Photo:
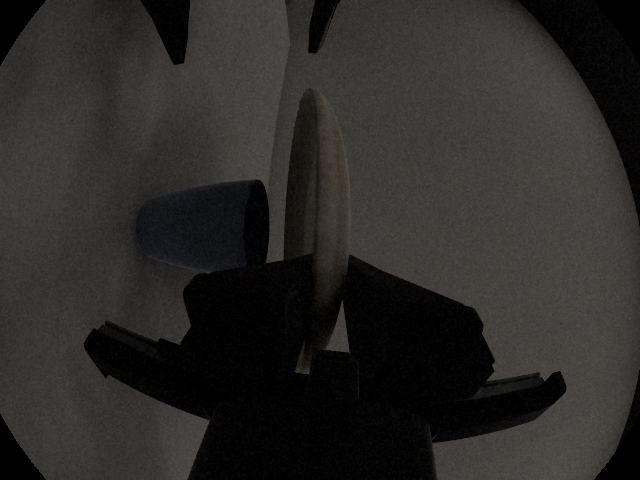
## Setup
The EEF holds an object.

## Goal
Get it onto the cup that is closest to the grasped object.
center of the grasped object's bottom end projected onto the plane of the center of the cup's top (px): [254, 229]

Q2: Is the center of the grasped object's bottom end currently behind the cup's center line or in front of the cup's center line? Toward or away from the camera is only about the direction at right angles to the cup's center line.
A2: in front

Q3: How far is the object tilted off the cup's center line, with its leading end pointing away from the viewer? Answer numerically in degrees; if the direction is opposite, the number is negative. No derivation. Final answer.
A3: -12

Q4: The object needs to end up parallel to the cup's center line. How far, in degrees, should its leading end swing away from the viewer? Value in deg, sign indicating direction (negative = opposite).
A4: 12

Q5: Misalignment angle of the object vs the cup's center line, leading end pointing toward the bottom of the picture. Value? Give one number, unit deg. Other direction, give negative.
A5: -1
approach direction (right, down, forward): [-1.00, -0.03, 0.01]
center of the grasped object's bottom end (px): [291, 230]
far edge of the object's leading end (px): [284, 229]
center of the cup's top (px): [258, 229]
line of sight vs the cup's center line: 75°
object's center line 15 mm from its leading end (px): [311, 231]
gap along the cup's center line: 27.6 mm
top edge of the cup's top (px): [260, 179]
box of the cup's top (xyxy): [243, 179, 269, 278]
